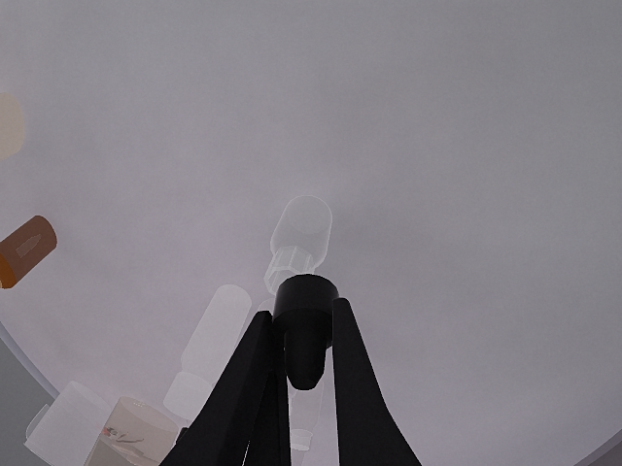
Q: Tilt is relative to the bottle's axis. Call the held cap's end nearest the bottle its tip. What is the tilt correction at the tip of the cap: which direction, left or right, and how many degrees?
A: Right, 5.9°

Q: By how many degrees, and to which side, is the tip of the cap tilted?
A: 5.9° to the left

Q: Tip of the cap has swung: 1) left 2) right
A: 1

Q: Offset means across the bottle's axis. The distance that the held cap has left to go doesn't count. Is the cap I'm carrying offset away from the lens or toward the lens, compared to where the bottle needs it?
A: It's offset away from the lens.

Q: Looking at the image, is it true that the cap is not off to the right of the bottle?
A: No

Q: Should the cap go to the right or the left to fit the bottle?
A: It should go to the left.
